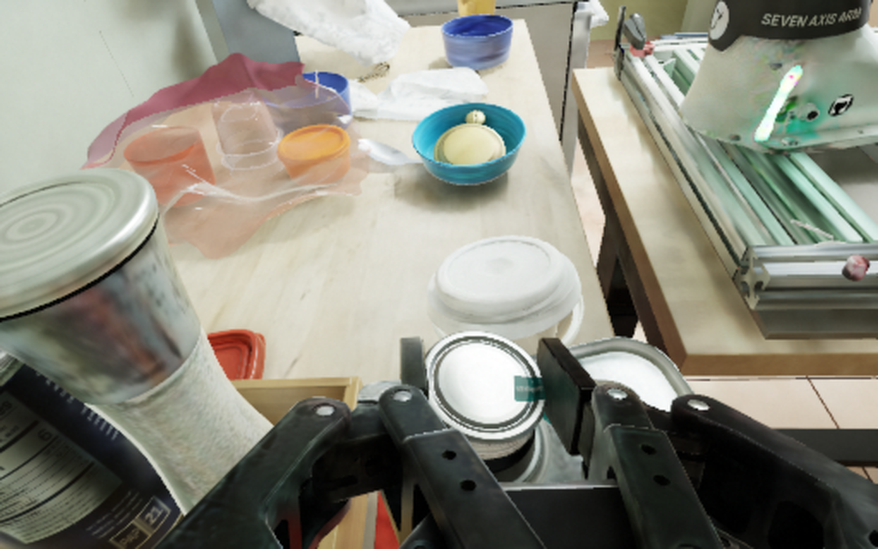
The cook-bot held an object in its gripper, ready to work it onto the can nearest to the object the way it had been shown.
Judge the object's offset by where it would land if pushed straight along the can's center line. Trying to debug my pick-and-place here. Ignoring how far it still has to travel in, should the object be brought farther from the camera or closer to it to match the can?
Closer
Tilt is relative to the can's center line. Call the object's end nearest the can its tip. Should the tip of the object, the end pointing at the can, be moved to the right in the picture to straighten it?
Yes
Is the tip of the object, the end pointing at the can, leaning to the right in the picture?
No
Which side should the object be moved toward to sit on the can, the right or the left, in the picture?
right
